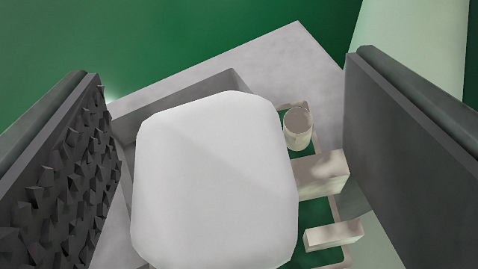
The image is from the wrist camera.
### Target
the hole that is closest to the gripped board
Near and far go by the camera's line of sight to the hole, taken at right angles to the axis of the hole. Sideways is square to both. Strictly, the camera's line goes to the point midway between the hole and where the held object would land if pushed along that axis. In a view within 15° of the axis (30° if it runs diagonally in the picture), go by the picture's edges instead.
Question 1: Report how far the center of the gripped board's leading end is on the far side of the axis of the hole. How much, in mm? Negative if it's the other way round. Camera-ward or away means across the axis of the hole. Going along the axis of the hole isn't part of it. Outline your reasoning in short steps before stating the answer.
Bottom at (239, 197), hole at (191, 138)
Gap along the axis ≈ 7.9 mm
Pushed straight in, it lands at (246, 213)
Its miss has a component of 90.7 px towards the camera
Scale that way ≈ 3.18 px/mm
Offset = 90.7 / 3.18 = 28.5 mm
So: -28.5
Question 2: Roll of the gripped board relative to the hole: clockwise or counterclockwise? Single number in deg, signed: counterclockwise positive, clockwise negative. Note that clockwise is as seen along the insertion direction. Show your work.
Across its bottom, its midline runs from (146, 216) to (334, 177)
Matched to the hole, that would run from (151, 239) to (325, 155)
So it's rolled about 14° clockwise
So: -14
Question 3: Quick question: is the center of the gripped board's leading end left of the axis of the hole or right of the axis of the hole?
right
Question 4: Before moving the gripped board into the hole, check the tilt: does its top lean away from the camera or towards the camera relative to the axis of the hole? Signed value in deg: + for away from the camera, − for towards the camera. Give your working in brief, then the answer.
If it were straight, the gripped board would be seen about 31° from end-on
It's seen about 14° from end-on
Its top leans 31 - 14 = 17° towards the camera, so its bottom points away from the camera
So: -17
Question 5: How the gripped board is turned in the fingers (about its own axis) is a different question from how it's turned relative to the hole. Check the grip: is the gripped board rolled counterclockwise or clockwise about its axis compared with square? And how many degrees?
counterclockwise, 6 deg
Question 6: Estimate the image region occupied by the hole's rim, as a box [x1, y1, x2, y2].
[105, 64, 294, 232]
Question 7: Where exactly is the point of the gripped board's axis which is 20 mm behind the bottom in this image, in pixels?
(228, 172)
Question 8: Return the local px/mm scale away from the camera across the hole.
2.7
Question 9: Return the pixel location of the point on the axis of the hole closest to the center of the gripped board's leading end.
(182, 120)
